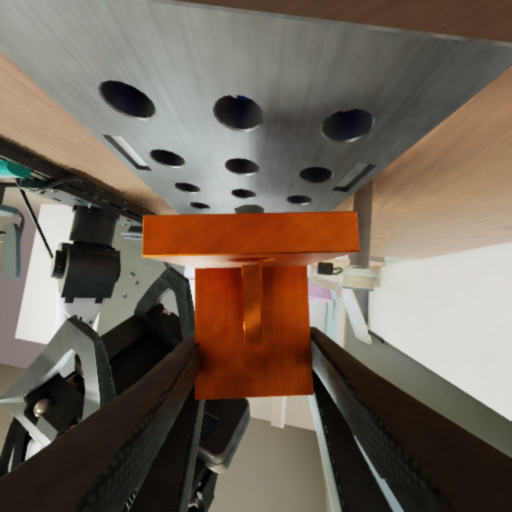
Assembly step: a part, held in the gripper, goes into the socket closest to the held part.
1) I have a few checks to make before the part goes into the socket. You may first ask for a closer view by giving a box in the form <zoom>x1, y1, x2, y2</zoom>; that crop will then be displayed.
<zoom>140, 100, 370, 330</zoom>
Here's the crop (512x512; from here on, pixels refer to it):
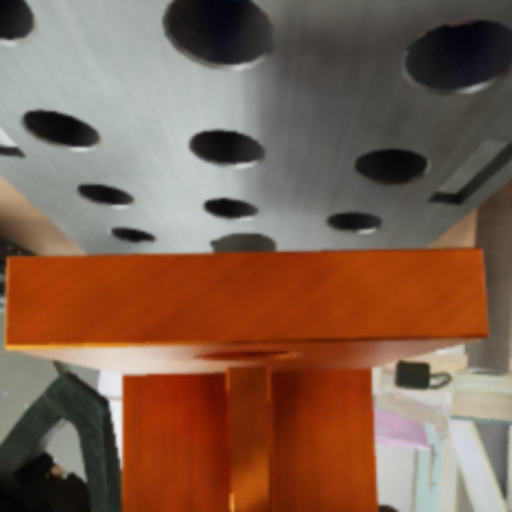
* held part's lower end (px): x=244, y=242
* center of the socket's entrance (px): x=227, y=150
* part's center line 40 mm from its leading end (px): x=251, y=505
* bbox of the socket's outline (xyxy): [191, 131, 262, 166]
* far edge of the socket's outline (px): x=226, y=166
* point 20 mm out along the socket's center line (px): x=212, y=284
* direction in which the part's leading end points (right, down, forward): [-0.03, -0.99, 0.10]
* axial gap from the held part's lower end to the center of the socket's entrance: 11 mm
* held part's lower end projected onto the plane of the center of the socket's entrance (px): x=251, y=171
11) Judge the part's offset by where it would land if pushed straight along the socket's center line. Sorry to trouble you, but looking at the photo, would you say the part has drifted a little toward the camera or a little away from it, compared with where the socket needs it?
away
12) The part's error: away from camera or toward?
Away from the camera.
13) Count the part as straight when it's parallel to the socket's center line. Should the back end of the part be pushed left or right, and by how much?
Left, 7.2°
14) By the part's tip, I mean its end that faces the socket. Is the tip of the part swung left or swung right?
It's swung left.
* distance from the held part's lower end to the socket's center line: 7 mm
